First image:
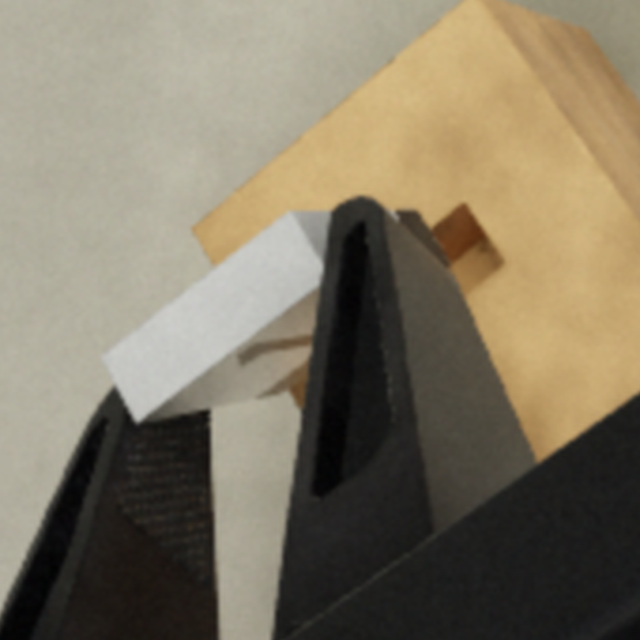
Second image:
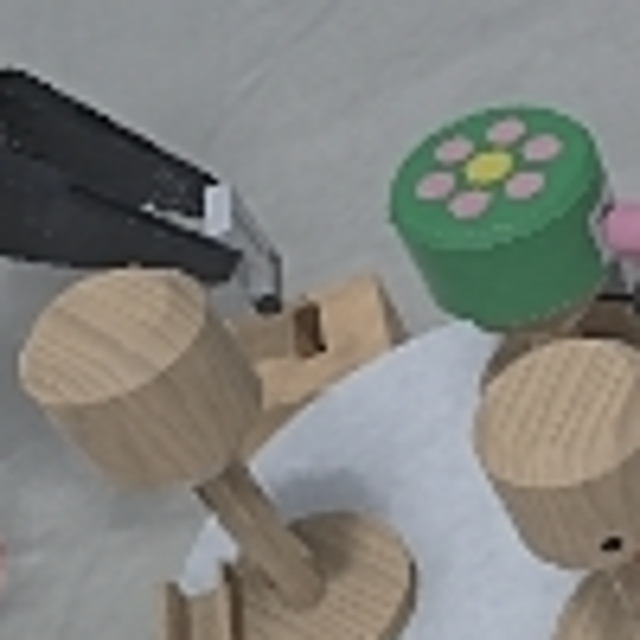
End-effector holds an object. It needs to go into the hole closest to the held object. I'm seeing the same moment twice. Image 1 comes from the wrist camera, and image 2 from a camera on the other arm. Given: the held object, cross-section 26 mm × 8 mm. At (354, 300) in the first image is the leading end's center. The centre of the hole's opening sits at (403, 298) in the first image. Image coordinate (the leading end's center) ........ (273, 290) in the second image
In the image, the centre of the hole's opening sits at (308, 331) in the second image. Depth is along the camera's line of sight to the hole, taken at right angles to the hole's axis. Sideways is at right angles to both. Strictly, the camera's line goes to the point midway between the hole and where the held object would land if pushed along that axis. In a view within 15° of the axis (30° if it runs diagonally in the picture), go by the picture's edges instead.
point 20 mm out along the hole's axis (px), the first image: (334, 299)
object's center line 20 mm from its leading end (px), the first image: (278, 310)
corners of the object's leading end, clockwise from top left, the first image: (255, 334), (421, 208), (457, 265), (288, 391)
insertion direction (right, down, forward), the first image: [0.39, 0.20, 0.90]
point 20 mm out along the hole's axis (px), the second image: (282, 287)
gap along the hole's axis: 2.2 cm
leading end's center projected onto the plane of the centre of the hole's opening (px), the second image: (302, 338)
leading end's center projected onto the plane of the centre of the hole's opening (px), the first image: (429, 299)
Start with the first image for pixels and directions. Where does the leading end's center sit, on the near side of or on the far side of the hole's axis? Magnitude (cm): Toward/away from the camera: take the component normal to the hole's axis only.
0.4 cm to the near side
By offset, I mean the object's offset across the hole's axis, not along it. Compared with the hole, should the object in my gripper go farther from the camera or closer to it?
It should go farther from the camera.
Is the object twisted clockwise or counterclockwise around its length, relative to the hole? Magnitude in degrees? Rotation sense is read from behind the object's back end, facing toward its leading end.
2° clockwise
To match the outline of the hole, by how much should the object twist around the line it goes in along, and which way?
Anticlockwise, 2°.
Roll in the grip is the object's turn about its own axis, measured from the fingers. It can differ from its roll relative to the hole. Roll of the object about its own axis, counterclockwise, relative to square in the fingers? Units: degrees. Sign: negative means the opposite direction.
0
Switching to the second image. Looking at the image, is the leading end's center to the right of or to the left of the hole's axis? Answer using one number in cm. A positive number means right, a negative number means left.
-0.3
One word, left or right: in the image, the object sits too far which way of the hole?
left
